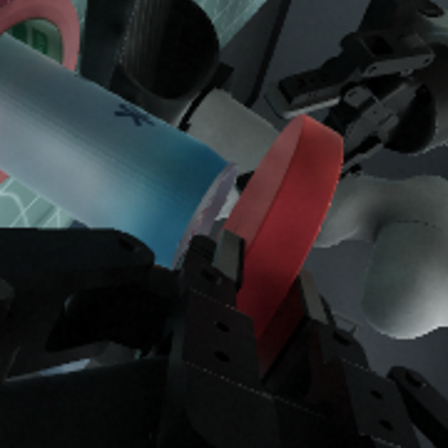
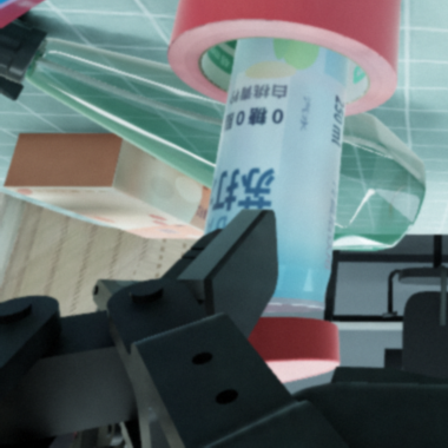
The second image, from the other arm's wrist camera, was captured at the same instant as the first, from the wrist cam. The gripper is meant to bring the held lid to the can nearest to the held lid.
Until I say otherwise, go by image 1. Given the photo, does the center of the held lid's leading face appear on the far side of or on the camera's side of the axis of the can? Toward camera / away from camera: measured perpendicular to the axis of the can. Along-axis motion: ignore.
Camera's side
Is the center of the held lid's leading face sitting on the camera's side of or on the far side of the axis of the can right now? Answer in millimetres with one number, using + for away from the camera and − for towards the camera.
-22.6
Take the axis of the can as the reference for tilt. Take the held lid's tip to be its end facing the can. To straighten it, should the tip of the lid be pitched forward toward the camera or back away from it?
The tip should be pitched back away from the camera.
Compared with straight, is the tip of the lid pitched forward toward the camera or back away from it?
The tip is pitched forward toward the camera.
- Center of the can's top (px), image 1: [207, 220]
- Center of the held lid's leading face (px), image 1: [232, 234]
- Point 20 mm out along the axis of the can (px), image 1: [253, 245]
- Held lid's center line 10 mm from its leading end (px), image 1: [257, 248]
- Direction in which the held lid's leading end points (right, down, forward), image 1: [-0.87, -0.49, -0.10]
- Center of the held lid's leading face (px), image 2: [216, 342]
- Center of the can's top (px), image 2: [261, 308]
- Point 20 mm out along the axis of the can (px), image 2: [254, 363]
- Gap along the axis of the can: 12.5 mm
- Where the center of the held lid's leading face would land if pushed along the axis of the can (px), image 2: [221, 309]
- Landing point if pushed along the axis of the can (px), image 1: [200, 217]
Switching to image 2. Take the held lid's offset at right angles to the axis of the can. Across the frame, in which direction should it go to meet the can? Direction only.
right
